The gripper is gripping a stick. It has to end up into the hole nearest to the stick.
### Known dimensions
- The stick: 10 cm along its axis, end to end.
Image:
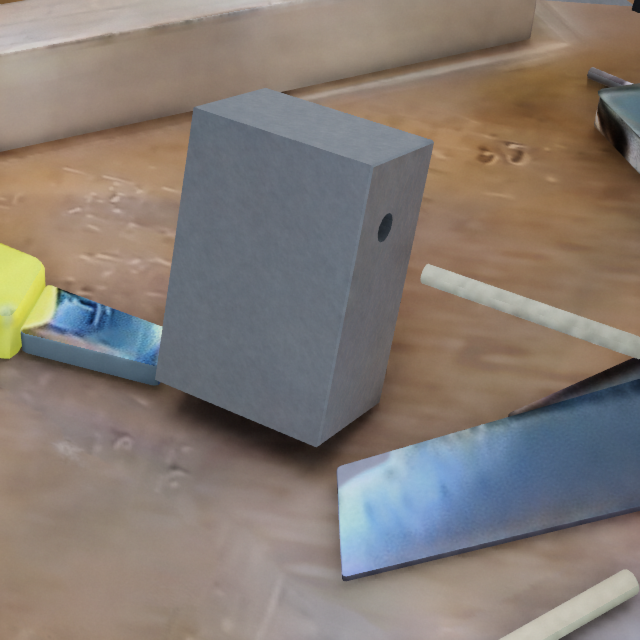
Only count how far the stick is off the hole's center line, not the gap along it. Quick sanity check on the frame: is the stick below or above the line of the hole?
Below
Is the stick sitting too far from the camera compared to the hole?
Yes
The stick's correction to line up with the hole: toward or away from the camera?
Toward
